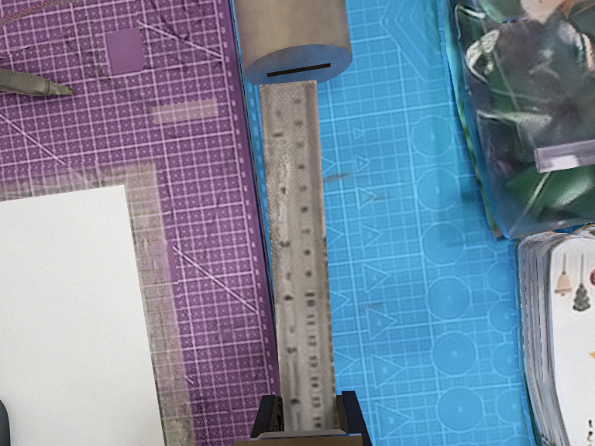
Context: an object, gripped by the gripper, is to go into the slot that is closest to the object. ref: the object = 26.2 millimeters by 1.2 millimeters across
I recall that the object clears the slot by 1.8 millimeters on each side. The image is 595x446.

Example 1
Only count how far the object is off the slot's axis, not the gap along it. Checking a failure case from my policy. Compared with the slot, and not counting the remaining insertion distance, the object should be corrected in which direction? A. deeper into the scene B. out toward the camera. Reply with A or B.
A
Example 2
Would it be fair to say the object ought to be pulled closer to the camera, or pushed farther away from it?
pushed
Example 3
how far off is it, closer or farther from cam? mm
closer, 1.8 mm
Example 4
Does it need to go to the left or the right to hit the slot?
right
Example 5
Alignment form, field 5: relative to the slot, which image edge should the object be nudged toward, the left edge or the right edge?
Right edge
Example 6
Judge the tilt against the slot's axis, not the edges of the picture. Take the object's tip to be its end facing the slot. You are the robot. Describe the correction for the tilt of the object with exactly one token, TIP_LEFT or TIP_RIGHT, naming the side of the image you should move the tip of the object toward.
TIP_LEFT
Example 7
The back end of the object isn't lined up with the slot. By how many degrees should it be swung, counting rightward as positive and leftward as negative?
+4°
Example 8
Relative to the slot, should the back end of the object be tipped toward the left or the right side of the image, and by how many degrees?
Toward the right side, 4 degrees
